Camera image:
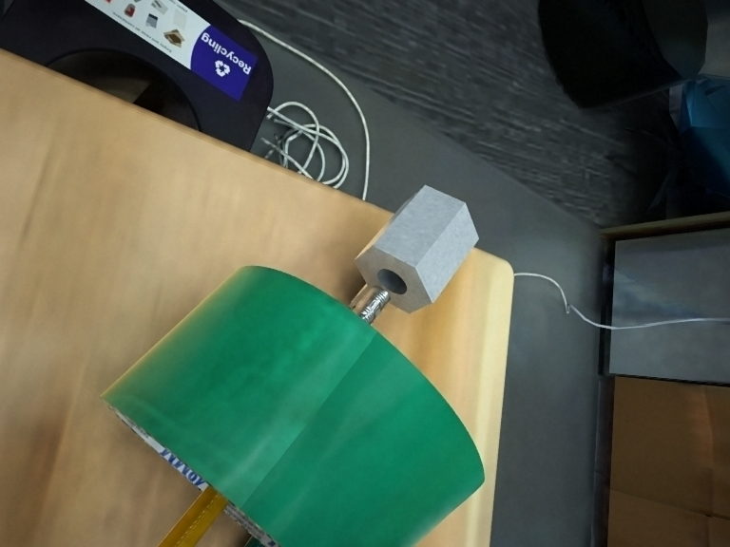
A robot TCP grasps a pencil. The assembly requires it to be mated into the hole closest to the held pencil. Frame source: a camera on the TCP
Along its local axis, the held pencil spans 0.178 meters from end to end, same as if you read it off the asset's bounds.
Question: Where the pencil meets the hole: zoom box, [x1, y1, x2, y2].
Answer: [330, 240, 430, 340]
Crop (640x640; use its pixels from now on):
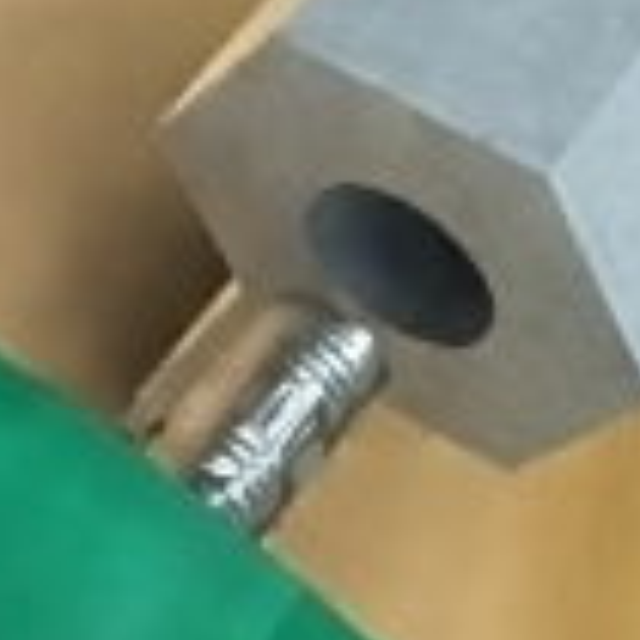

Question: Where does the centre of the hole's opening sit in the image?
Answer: (398, 265)

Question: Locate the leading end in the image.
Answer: (327, 345)

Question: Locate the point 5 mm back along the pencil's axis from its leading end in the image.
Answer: (275, 409)

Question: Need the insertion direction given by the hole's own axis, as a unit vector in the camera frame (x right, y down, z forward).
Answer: [0.56, -0.67, 0.49]

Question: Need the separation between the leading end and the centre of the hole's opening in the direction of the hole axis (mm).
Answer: 7.7

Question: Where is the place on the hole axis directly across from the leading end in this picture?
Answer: (322, 361)

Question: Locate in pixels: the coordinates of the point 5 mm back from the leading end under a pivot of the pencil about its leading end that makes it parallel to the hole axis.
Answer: (275, 410)

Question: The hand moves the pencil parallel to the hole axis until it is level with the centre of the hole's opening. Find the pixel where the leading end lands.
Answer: (403, 249)

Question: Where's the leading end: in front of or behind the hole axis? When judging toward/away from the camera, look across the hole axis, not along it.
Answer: In front
